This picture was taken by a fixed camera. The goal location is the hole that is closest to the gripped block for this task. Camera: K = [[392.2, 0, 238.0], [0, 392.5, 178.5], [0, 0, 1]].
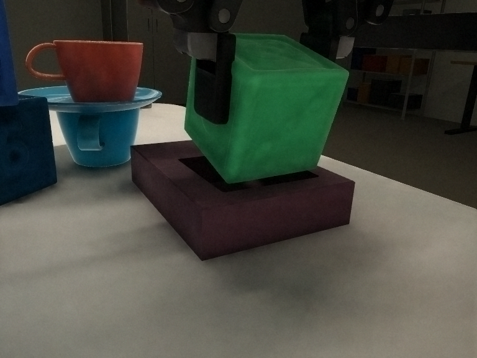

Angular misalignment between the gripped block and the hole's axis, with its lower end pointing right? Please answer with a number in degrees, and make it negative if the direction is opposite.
-8

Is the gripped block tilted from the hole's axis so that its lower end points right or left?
left

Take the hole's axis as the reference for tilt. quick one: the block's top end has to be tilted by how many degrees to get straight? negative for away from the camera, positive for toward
-15°

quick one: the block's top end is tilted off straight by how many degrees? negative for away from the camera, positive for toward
+15°

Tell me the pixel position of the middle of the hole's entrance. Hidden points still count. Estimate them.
(245, 167)

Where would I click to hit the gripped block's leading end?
(248, 149)

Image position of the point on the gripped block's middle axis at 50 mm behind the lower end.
(267, 57)

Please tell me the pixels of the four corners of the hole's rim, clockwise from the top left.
(176, 159), (261, 149), (321, 176), (223, 192)

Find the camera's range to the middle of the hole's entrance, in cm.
21.3 cm

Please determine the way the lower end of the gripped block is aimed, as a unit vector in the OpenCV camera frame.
[-0.17, 0.81, 0.56]

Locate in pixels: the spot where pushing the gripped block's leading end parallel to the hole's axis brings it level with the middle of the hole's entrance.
(247, 167)
